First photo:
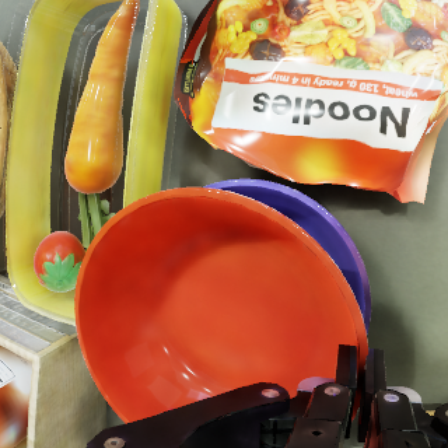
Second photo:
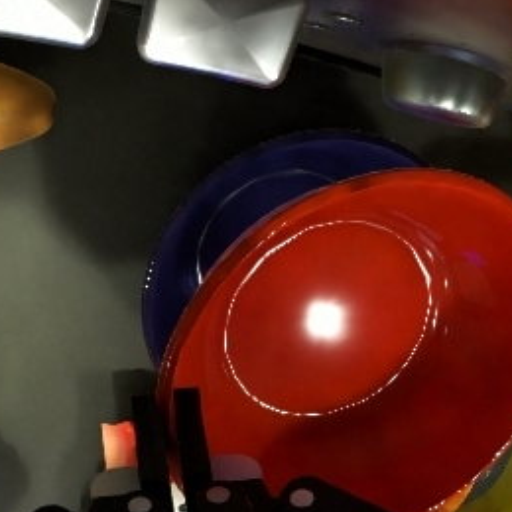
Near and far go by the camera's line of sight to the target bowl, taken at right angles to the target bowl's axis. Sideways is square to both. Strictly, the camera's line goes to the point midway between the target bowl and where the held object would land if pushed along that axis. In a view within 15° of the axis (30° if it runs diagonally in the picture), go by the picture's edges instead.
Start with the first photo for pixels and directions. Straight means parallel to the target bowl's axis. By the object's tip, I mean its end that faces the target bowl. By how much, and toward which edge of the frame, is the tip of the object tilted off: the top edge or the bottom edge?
3° toward the top edge
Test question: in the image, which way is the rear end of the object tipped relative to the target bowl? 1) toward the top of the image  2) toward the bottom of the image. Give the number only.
2
